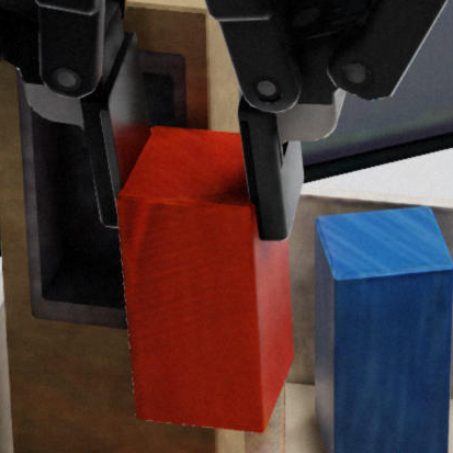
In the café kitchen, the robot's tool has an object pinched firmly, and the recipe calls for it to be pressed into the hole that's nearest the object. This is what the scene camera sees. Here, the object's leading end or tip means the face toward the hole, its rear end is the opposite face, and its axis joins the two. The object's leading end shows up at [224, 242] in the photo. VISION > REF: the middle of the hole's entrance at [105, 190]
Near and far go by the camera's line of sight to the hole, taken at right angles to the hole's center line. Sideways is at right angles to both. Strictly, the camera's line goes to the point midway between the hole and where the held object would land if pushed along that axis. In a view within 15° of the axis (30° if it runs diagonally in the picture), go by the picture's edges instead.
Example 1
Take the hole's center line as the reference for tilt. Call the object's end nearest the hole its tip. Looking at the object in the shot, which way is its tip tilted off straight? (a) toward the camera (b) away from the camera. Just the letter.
a

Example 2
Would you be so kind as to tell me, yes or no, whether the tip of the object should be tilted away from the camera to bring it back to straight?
Yes

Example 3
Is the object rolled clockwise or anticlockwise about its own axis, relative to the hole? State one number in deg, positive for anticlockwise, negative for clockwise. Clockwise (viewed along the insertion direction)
2

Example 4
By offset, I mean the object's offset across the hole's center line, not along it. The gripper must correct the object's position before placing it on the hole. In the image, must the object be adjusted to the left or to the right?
To the left

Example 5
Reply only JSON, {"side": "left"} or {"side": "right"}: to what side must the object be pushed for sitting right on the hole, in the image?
{"side": "left"}

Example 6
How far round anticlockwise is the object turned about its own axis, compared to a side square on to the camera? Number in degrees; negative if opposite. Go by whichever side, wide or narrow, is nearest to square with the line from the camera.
23

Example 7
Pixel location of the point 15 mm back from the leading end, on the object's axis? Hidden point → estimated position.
[207, 281]

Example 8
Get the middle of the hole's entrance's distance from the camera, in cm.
67.2 cm

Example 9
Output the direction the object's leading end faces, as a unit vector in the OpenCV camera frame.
[0.26, -0.54, 0.80]

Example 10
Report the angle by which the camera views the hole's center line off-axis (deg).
34

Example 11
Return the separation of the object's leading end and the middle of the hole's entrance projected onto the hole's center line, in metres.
0.0028

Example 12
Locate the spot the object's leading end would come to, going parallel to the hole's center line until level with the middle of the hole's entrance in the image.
[227, 235]

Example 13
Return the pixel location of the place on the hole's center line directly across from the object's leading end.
[101, 197]
